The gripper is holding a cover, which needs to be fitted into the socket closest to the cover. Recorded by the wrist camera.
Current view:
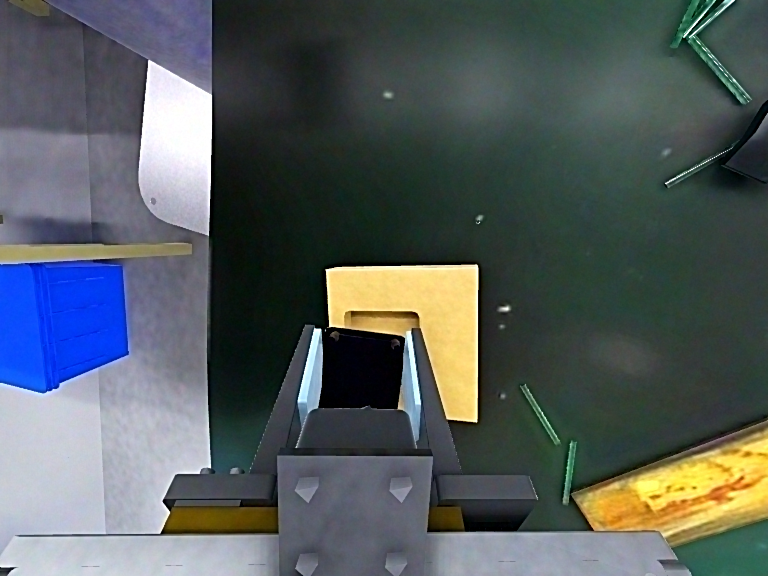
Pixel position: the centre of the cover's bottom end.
(360,376)

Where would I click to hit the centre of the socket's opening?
(381,352)

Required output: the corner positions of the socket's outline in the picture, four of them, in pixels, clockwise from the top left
(343,310), (419,311), (421,395), (347,389)

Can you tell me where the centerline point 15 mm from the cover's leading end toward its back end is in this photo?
(358,384)

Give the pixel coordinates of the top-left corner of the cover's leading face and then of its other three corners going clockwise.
(325,324), (407,335), (394,427), (312,416)

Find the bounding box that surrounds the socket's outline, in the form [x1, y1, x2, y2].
[343, 310, 421, 395]

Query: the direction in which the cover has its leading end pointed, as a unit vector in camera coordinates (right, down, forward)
[-0.04, 0.02, 1.00]

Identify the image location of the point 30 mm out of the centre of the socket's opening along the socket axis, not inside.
(365,374)

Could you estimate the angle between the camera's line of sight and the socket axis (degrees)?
25°

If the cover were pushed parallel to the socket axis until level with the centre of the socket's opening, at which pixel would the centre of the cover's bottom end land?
(375,356)

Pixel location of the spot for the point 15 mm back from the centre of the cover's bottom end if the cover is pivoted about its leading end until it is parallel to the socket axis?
(349,390)

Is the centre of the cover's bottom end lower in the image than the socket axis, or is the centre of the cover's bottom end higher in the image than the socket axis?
Lower

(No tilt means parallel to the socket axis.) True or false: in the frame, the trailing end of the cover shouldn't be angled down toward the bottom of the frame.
False

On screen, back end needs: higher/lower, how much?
Lower, 10°

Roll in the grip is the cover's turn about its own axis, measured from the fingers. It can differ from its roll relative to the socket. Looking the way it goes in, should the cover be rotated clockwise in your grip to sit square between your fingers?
No

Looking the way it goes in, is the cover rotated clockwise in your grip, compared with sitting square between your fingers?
Yes

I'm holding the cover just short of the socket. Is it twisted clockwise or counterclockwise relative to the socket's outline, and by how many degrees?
Clockwise, 9 degrees.

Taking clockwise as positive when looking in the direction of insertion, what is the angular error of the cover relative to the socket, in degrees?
9°

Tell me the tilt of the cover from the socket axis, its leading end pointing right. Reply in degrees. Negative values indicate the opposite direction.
-16

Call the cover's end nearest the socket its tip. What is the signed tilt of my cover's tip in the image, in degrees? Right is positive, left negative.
-16°
